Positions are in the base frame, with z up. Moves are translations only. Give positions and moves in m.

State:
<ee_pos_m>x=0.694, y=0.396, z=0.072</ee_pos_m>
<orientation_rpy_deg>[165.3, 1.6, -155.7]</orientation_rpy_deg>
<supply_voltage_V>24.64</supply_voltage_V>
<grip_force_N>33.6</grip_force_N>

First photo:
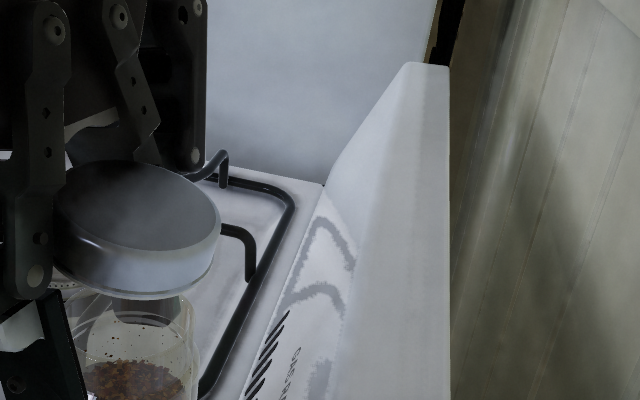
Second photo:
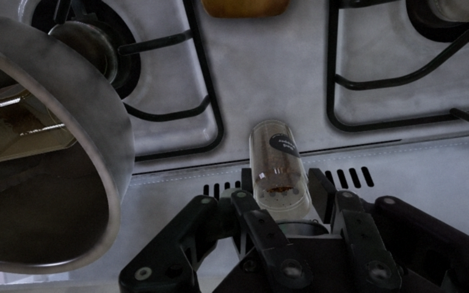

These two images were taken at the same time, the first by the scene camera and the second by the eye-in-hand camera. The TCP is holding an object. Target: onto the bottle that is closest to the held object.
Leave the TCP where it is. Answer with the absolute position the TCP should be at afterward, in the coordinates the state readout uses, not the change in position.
x=0.694, y=0.396, z=0.072
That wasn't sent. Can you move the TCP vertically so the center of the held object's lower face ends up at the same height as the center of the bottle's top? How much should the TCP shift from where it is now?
x=0.000, y=0.000, z=-0.025
